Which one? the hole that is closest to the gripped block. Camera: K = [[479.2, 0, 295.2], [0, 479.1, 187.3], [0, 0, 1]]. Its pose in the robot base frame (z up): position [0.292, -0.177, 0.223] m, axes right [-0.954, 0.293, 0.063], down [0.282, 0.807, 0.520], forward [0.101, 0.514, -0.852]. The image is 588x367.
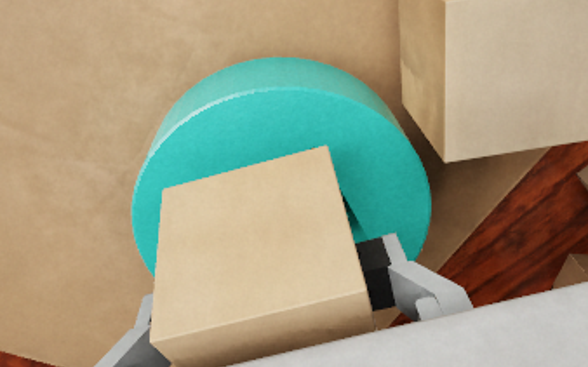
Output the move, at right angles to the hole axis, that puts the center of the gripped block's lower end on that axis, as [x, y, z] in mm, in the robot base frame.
[-1.1, 21.8, 0.0]
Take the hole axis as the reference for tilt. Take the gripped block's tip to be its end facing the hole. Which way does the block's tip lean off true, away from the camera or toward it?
Toward
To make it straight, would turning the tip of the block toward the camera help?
No
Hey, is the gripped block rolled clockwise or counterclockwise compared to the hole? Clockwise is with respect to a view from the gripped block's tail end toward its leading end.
clockwise
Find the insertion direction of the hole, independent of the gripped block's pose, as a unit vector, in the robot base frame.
[0.00, 0.00, -1.00]
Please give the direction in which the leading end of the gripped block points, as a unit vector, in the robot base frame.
[0.00, -0.26, -0.96]
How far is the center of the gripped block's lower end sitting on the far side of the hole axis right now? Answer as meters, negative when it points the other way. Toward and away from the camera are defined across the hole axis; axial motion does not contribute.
-0.021
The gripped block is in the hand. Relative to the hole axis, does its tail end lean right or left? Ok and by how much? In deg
4 deg right
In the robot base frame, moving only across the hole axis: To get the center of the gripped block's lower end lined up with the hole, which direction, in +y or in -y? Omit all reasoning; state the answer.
+y
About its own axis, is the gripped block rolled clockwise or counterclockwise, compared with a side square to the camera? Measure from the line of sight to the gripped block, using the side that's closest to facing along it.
counterclockwise
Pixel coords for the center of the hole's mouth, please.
(284, 229)
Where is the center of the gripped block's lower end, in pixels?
(266, 217)
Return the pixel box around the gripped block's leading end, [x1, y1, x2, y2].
[162, 143, 351, 274]
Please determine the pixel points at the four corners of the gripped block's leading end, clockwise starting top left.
(162, 188), (327, 143), (351, 240), (219, 274)
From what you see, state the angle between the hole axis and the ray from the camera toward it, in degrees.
36
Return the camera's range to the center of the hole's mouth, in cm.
21.7 cm
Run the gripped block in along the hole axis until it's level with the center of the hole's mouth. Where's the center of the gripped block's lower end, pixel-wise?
(266, 191)
